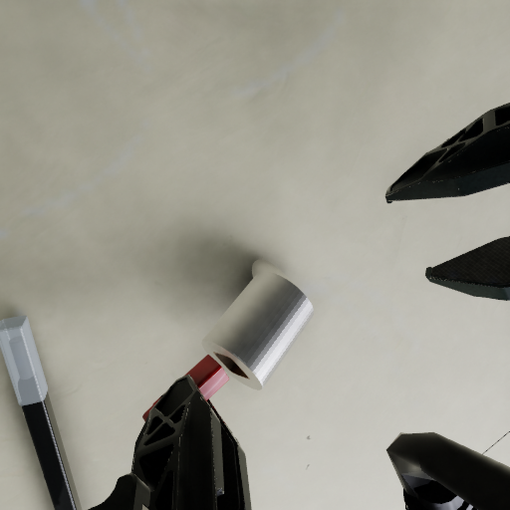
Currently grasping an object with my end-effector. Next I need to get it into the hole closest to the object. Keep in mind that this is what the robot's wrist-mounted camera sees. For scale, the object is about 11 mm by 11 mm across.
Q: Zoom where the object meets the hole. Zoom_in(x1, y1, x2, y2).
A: zoom_in(180, 300, 280, 400)
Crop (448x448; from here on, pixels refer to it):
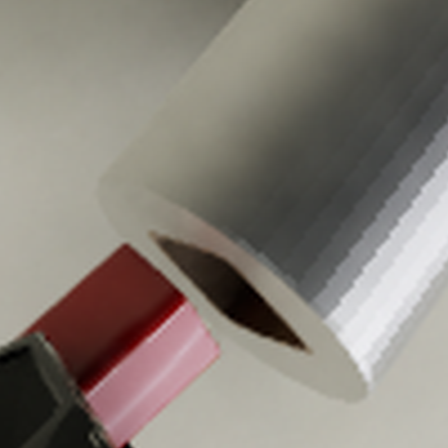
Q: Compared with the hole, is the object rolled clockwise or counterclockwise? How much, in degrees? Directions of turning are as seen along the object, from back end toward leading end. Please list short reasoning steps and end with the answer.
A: Across its leading end, its midline runs from (141, 267) to (206, 327)
Matched to the hole, that would run from (149, 278) to (198, 315)
So it's rolled about 17° clockwise
=> Clockwise, 17°
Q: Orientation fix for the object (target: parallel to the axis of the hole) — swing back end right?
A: Yes
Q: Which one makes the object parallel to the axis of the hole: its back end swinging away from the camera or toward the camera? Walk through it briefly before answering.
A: If it were straight, the object would be seen about 78° from end-on
It's seen about 83° from end-on
Its back end leans 83 - 78 = 5° away from the camera, so its leading end points toward the camera
=> Toward
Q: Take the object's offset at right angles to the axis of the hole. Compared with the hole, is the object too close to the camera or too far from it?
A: Too close
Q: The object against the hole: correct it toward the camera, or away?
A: away
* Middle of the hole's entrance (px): (228, 292)
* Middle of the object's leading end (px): (173, 296)
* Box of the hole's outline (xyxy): [144, 231, 315, 355]
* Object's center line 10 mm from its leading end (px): (91, 371)
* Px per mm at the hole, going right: 10.4
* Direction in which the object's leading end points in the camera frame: [0.72, -0.60, 0.35]
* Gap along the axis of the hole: 4.8 mm
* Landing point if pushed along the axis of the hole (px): (204, 256)
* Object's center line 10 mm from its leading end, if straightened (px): (105, 383)
